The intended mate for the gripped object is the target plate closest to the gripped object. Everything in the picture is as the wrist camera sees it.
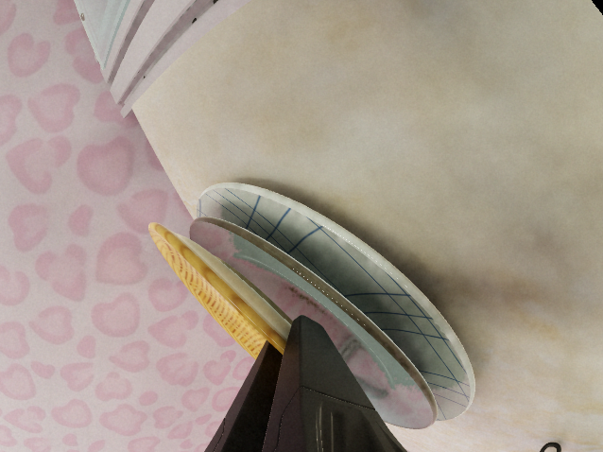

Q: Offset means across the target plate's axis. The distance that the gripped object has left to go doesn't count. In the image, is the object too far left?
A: Yes

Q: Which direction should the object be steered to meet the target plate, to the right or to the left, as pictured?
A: It should be steered to the right.

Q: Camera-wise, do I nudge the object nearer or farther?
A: farther
